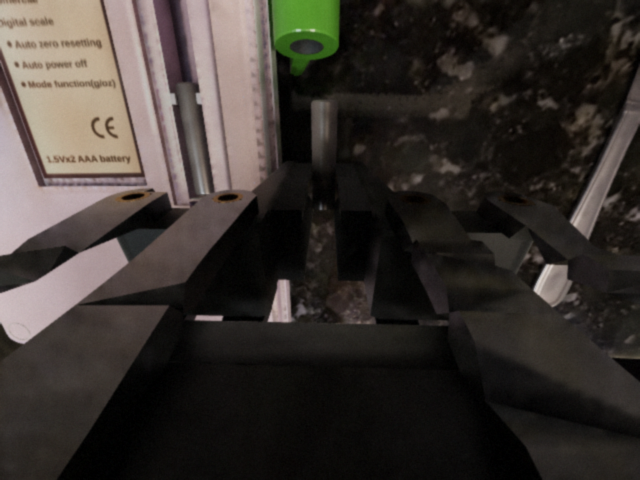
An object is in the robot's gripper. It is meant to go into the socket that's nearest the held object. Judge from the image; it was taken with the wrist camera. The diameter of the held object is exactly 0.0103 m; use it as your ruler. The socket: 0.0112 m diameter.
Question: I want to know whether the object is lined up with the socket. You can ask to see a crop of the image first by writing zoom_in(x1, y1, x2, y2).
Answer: zoom_in(220, 0, 440, 220)
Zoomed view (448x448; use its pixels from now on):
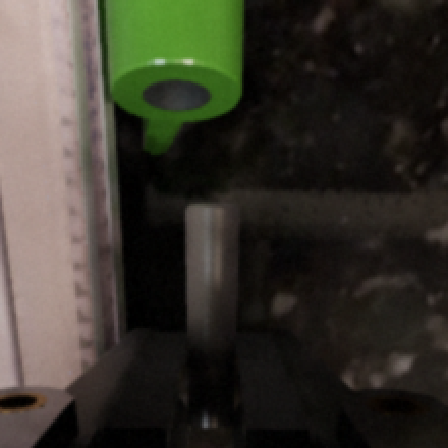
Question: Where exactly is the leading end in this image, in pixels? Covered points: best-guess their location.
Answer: (212, 204)
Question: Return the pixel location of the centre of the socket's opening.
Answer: (176, 96)
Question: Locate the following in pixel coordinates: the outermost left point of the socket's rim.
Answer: (145, 96)
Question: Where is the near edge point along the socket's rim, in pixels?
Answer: (175, 81)
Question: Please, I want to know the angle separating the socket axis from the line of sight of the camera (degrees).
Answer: 69°
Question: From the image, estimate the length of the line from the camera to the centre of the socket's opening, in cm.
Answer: 11.3 cm
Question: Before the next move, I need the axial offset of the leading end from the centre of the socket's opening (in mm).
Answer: 17.7 mm
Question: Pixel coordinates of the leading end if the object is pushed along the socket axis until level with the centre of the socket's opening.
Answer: (213, 91)
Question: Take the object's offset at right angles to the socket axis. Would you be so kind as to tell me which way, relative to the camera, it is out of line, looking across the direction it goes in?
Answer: Toward the camera
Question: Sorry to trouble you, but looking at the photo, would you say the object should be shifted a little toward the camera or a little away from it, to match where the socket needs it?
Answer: away
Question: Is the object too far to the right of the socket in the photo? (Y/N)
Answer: Y
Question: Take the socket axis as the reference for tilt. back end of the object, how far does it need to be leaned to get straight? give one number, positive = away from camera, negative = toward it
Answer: -7°
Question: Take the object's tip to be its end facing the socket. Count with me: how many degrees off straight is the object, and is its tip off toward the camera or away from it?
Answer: 7 degrees, toward the camera.
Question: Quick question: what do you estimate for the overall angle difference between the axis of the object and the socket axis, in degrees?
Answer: 7°
